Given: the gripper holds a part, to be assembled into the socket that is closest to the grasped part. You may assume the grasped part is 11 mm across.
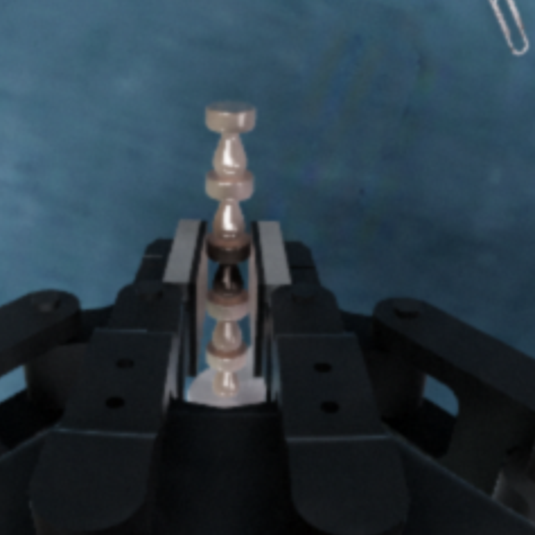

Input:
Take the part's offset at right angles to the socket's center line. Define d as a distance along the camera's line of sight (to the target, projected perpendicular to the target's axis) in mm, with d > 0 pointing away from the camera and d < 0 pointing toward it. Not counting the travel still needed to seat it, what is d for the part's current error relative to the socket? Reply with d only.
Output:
-2

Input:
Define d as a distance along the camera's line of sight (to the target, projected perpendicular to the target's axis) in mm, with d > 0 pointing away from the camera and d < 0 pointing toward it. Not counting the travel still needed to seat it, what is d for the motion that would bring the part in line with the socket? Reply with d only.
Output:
2

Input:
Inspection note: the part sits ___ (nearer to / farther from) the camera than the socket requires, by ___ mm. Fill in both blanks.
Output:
Nearer to, 2 mm

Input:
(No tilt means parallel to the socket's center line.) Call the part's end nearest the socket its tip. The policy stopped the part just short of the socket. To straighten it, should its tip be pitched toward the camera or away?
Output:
Its tip should be pitched toward the camera.

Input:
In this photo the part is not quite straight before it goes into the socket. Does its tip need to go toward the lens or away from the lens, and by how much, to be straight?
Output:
Toward the lens, 3°

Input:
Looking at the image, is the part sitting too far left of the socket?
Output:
Yes
